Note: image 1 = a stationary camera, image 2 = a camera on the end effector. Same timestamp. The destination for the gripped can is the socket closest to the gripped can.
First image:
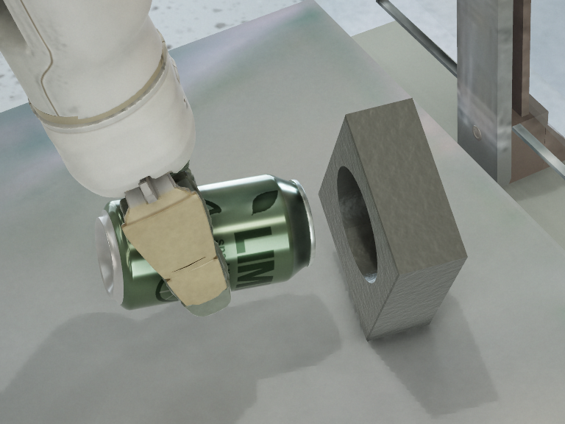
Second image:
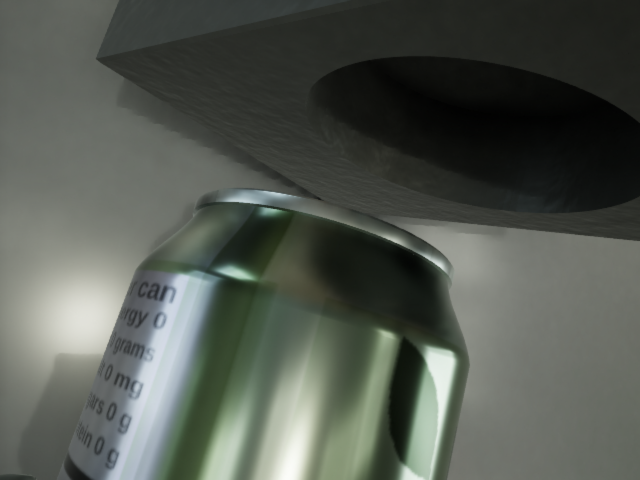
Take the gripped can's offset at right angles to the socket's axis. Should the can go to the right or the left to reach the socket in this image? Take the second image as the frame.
The right
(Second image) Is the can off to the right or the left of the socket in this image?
The left
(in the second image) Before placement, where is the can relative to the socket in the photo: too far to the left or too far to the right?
It's too far to the left.
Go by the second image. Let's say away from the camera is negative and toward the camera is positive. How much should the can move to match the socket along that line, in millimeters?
-2.0 mm
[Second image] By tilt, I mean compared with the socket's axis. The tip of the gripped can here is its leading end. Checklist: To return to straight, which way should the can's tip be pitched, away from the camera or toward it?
The tip should be pitched 4.8° toward the camera.
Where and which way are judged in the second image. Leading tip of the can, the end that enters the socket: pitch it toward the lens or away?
Toward the lens
